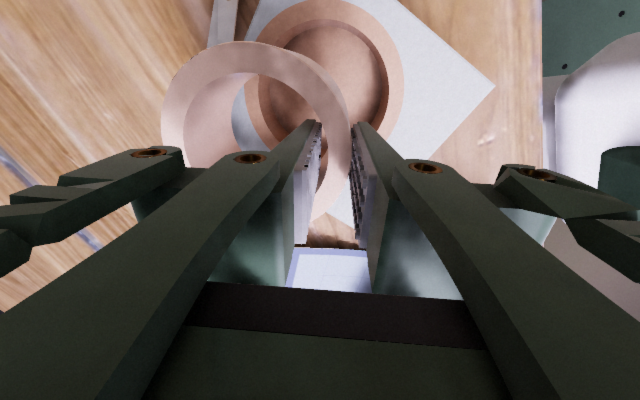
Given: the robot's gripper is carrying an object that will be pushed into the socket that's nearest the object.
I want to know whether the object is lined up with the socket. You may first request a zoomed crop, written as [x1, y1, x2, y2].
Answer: [140, 0, 440, 300]
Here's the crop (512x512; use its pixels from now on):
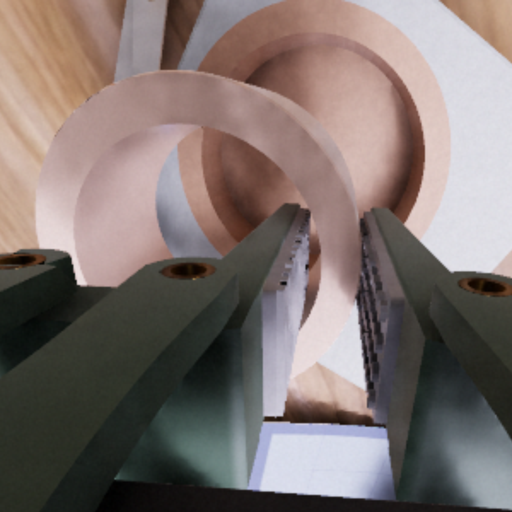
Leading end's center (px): x=241, y=217
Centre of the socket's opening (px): x=311, y=168
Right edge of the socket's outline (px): x=424, y=169
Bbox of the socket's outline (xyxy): [202, 32, 424, 274]
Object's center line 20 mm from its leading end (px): x=227, y=232
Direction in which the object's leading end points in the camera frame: [0.08, -0.48, 0.88]
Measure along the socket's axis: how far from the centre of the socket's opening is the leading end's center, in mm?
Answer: Can't tell exactly when looking along the axis: about 9 to 26 mm. A look from the side would settle it.
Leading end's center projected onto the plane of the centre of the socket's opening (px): x=252, y=206
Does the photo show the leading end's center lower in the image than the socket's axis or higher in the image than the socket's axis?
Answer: Lower
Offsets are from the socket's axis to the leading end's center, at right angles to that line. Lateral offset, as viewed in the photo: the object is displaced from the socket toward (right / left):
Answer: Left
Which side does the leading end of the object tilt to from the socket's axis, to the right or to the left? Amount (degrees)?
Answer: 0°
